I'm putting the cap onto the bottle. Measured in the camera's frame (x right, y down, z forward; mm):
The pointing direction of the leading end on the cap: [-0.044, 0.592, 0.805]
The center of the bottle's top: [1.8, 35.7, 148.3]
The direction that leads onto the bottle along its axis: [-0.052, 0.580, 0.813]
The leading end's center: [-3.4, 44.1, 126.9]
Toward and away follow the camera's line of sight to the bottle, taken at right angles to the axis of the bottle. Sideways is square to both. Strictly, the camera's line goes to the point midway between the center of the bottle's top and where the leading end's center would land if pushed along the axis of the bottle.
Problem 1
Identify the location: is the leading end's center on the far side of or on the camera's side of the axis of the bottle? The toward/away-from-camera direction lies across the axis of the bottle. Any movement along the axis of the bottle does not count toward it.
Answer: camera's side

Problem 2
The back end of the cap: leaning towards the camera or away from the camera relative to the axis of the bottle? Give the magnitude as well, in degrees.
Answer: away, 1°

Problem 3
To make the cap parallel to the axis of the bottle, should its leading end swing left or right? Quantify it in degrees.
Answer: left, 1°

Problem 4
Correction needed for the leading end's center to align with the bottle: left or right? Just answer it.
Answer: right
